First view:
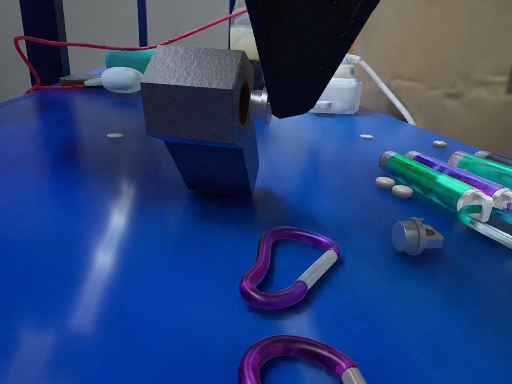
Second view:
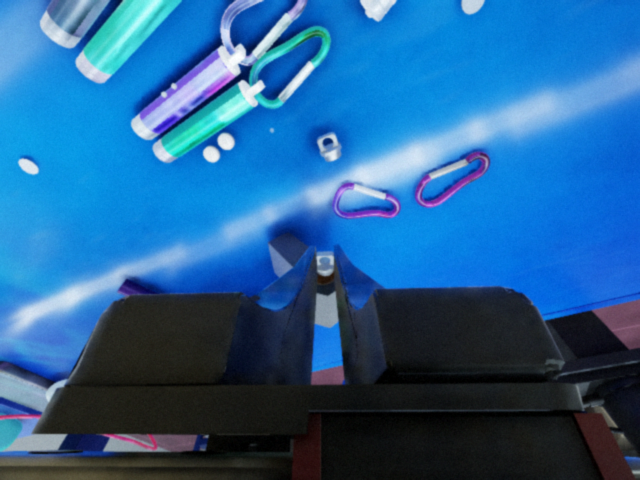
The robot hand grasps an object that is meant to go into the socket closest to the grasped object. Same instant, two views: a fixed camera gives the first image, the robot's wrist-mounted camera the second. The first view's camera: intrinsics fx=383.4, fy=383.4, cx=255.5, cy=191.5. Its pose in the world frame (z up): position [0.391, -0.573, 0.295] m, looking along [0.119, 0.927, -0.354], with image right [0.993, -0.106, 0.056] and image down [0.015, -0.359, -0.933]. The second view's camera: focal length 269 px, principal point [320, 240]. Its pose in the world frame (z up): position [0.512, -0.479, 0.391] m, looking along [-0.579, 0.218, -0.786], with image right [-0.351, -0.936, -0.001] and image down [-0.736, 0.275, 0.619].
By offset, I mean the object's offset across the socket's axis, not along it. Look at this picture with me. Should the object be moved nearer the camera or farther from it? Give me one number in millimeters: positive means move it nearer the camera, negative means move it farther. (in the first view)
-1.6 mm
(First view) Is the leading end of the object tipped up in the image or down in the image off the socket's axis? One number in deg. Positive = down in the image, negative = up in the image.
+2
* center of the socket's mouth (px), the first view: [244, 103]
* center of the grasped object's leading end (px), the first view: [251, 105]
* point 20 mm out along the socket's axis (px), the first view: [302, 108]
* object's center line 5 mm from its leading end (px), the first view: [266, 105]
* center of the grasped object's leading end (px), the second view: [325, 270]
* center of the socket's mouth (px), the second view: [322, 274]
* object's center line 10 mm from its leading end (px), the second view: [324, 258]
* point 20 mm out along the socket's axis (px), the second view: [321, 248]
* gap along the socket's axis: 3.0 mm
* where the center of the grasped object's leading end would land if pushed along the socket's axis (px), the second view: [325, 273]
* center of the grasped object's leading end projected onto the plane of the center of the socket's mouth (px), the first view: [243, 104]
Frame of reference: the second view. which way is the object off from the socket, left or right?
right
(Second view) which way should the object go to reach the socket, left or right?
left
